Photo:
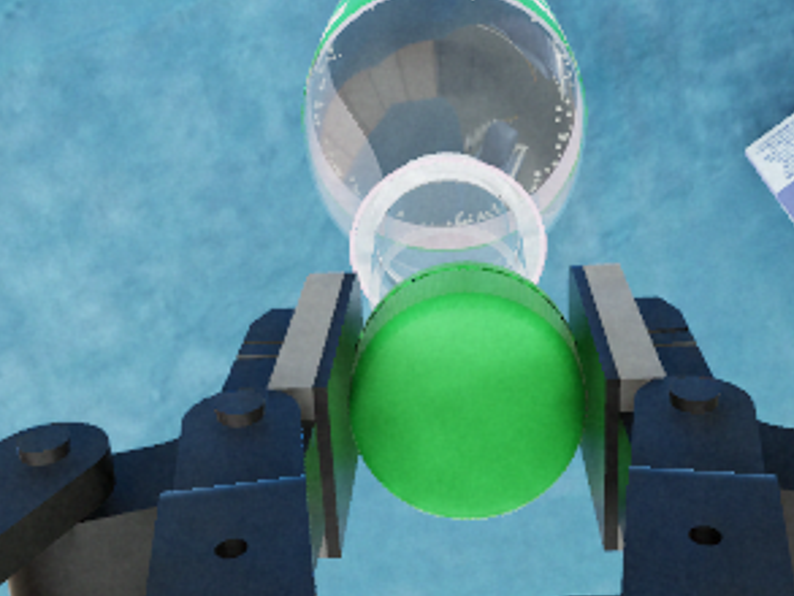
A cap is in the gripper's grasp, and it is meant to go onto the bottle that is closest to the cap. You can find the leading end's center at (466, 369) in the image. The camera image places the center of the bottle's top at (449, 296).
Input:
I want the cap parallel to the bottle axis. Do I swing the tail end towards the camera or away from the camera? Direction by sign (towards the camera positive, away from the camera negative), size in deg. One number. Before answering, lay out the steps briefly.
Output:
Leading end at (466, 369)
10 mm back along its center line: (467, 394)
If it were straight, that would be at (468, 410)
The difference has a component of 15.1 px towards the camera
At about 6.55 px/mm, that's 15.1 / 6.55 = 2.3 mm
Its tail end leans asin(2.3 / 10) = 13° that way, so its leading end points away from the camera
Answer: -13
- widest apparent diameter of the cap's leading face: 223 px
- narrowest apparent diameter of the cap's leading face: 211 px
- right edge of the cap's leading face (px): (577, 365)
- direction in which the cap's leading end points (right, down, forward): [0.00, -0.19, 0.98]
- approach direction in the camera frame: [-0.01, -0.41, 0.91]
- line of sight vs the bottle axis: 28 deg
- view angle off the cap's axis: 19 deg
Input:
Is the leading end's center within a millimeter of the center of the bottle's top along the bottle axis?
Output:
no
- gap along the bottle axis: 21.4 mm
